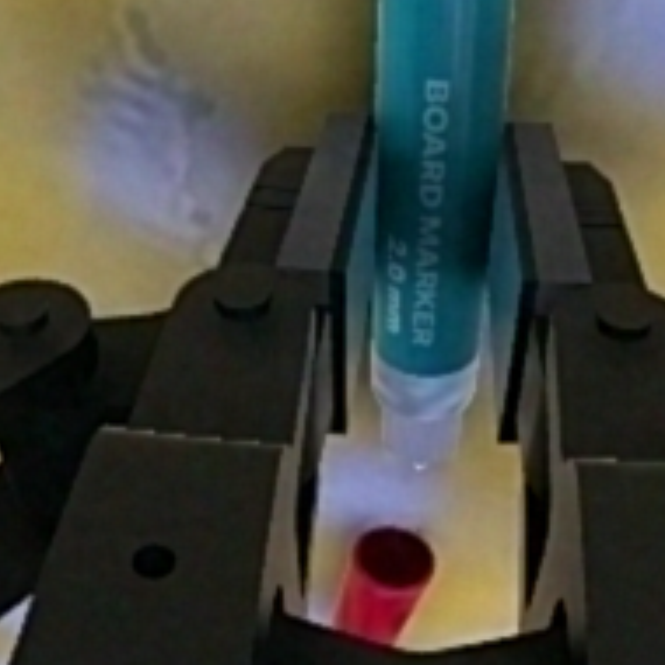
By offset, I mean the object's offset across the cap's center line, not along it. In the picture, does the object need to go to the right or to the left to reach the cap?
It needs to go to the right.
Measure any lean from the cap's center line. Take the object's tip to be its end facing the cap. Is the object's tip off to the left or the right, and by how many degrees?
The right, 10°
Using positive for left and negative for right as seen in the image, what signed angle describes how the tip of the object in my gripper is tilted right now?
-10°
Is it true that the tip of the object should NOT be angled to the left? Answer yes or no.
no
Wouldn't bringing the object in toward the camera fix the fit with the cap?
No
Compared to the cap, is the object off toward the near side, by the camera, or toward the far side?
Toward the near side, 3.1 mm.
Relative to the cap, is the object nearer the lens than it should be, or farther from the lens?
Nearer
